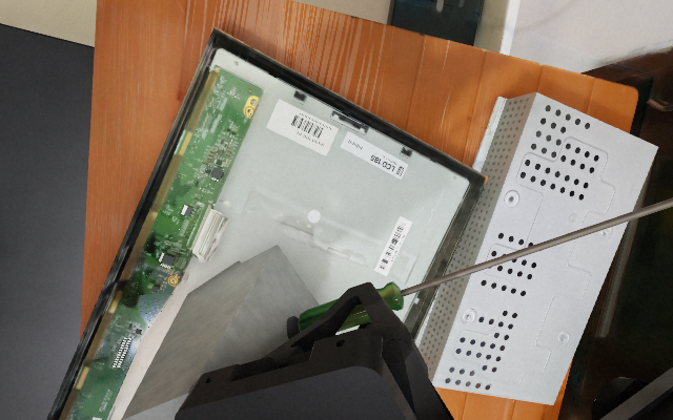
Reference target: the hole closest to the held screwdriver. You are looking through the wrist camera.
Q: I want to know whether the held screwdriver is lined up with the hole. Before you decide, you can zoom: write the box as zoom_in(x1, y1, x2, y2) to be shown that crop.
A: zoom_in(270, 230, 440, 400)
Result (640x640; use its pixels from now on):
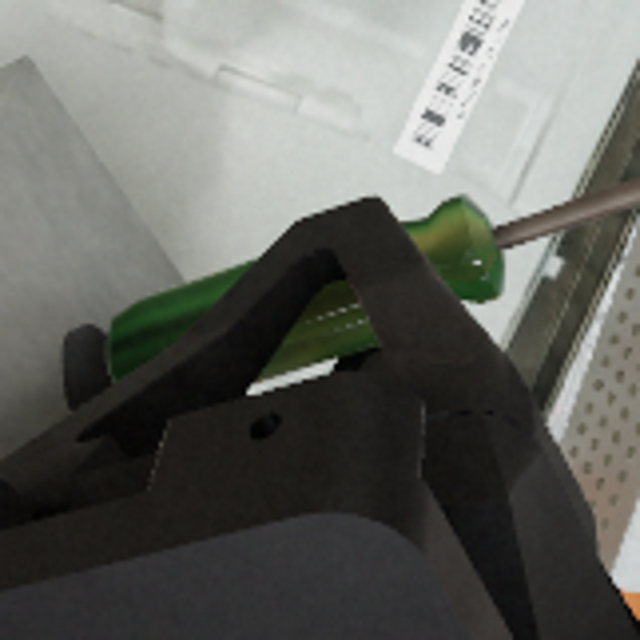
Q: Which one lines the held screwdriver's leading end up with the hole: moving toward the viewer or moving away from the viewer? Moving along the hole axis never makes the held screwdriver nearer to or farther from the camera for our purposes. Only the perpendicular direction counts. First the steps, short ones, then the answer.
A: Leading end at [118, 366], hole at [102, 390]
Gap along the axis ≈ 2.3 mm
Pushed straight in, it lands at [106, 371]
Its miss has a component of 10.2 px away from the viewer
Scale that way ≈ 3.2 px/mm
Offset = 10.2 / 3.2 = 3.2 mm
Answer: toward
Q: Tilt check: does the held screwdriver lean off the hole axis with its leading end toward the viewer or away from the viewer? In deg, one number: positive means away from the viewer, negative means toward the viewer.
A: -3
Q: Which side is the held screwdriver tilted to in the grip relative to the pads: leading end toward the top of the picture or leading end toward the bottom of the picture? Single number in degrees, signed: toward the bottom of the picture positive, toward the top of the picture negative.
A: -1
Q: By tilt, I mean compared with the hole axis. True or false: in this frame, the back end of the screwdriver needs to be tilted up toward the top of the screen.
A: True
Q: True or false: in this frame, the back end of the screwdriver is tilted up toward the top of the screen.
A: False
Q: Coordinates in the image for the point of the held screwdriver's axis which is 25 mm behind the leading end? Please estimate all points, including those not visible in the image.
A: [261, 318]
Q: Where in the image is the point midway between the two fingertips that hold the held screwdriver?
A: [371, 269]
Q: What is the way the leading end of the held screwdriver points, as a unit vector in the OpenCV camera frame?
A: [-0.90, 0.38, 0.23]
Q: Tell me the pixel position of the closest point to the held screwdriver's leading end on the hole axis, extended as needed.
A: [114, 385]
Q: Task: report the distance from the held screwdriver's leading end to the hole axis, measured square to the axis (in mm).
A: 4.0 mm
